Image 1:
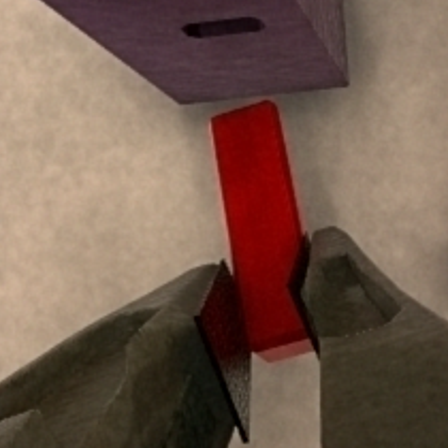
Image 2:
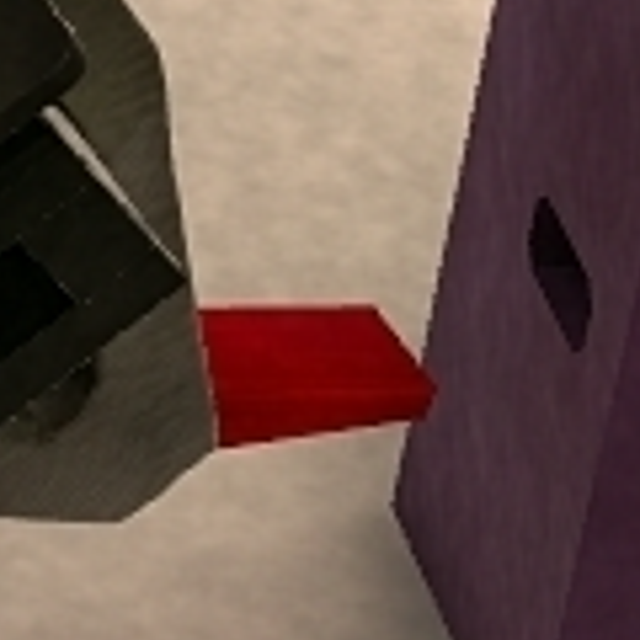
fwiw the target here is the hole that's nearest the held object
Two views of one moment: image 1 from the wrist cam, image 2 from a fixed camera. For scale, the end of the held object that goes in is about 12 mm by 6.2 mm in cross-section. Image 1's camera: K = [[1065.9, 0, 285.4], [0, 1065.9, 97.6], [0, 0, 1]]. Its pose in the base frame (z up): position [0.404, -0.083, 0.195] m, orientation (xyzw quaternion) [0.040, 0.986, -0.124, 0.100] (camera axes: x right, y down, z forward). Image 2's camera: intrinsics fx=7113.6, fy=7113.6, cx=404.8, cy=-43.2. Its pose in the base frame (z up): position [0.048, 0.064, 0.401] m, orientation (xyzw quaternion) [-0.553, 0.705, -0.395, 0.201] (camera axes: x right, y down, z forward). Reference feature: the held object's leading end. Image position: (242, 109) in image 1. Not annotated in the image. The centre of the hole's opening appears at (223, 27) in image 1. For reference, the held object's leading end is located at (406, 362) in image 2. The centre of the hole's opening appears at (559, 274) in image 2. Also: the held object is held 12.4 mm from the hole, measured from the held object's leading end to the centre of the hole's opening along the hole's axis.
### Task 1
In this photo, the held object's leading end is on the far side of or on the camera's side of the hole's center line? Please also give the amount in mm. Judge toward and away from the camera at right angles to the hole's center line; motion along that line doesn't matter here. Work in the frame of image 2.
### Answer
far side, 4.4 mm
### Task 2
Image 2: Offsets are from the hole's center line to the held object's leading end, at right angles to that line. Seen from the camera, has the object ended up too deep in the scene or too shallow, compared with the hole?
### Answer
Too deep
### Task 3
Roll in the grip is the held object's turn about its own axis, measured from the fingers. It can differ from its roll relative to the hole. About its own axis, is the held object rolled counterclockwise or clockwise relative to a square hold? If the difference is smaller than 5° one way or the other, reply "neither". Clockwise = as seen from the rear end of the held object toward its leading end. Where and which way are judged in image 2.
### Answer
neither
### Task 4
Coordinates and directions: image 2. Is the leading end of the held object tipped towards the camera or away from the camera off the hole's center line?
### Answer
away
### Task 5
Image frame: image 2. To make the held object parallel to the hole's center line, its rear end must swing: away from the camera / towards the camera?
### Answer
away
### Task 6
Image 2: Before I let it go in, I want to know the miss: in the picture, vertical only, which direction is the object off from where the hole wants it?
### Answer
Down
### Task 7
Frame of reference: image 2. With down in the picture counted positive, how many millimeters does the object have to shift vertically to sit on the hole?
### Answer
-5.9 mm
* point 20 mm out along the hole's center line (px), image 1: (228, 145)
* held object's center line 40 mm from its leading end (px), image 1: (288, 338)
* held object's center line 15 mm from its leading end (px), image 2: (253, 374)
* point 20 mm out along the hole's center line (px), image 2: (328, 296)
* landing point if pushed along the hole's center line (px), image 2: (548, 347)
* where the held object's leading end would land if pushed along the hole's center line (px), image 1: (239, 39)
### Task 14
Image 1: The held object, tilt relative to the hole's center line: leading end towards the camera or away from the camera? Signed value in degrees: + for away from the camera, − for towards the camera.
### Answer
14
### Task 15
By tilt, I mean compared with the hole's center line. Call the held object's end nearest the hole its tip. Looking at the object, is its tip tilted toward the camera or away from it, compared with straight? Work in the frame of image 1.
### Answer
away
